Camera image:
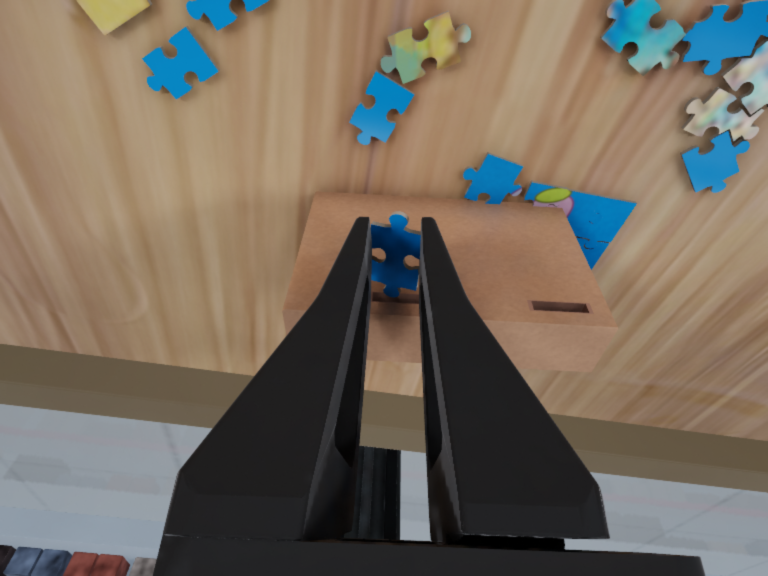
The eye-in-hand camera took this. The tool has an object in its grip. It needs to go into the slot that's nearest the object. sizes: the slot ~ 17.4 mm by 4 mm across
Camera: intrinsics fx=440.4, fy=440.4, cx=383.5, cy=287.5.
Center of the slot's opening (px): (399, 298)
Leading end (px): (391, 295)
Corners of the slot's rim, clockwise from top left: (372, 292), (427, 295), (427, 304), (371, 301)
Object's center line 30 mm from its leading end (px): (399, 213)
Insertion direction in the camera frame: [-0.04, 0.72, 0.69]
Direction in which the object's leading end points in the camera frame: [-0.06, 0.74, 0.67]
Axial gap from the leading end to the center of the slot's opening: 1.1 mm
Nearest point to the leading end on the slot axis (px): (400, 295)
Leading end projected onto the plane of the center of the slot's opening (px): (391, 297)
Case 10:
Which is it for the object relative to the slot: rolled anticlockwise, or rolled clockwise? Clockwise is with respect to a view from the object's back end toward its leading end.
Clockwise
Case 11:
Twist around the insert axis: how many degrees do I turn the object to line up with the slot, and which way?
15°, counterclockwise
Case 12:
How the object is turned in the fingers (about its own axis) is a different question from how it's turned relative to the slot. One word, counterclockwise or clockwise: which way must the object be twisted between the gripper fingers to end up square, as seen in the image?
counterclockwise
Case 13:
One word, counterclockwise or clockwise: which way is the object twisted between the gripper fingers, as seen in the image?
clockwise
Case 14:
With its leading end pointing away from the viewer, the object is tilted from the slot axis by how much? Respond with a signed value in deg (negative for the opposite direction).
-2
